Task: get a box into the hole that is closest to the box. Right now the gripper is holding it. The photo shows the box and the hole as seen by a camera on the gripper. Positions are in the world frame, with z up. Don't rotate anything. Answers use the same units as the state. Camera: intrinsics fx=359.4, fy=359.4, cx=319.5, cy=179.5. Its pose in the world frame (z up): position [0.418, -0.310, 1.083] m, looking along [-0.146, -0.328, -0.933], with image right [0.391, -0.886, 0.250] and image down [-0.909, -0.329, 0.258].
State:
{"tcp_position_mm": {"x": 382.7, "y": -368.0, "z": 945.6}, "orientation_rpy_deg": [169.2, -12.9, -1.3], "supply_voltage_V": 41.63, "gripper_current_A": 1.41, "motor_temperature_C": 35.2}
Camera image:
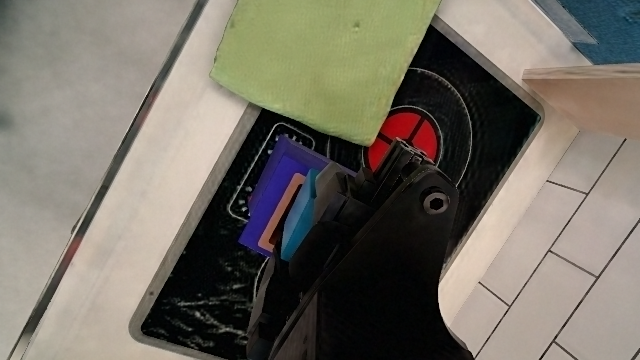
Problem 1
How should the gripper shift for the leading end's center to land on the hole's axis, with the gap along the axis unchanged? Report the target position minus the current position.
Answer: {"x": -14.0, "y": 0.0, "z": -1.7}
